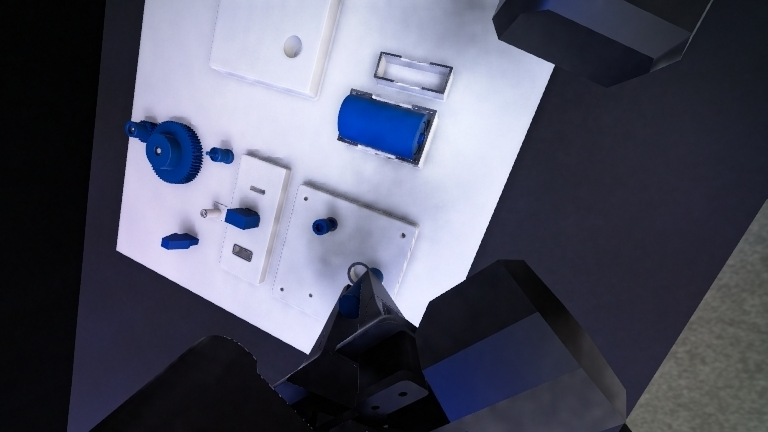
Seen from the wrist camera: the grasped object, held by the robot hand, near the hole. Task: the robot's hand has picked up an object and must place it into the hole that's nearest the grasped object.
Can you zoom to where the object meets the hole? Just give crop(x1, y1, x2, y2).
crop(310, 240, 410, 340)
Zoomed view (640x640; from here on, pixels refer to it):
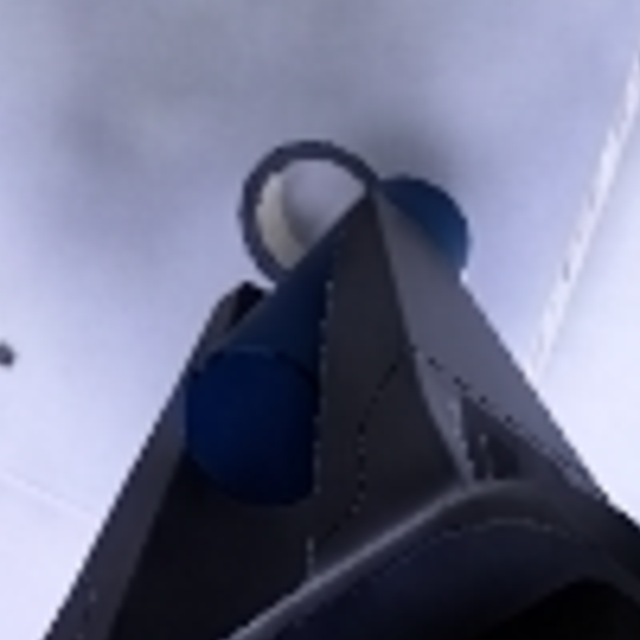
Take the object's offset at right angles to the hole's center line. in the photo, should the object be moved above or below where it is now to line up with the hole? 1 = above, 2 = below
2
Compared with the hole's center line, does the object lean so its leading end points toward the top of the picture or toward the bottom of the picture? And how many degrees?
up, 1 deg
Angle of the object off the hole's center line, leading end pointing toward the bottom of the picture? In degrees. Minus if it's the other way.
-1
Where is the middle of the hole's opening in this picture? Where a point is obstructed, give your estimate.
[316, 222]
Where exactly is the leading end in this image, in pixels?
[409, 236]
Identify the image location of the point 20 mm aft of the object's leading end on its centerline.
[357, 301]
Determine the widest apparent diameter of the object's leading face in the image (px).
129 px
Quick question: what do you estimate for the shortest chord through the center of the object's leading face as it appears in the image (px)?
115 px
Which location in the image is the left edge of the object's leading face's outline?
[349, 230]
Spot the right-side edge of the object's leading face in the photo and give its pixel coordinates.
[471, 242]
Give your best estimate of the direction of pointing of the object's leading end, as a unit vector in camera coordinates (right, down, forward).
[0.25, -0.12, 0.96]
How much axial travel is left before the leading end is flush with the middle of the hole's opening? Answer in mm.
5.7 mm
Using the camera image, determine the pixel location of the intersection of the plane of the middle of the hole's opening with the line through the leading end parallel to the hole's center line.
[422, 221]
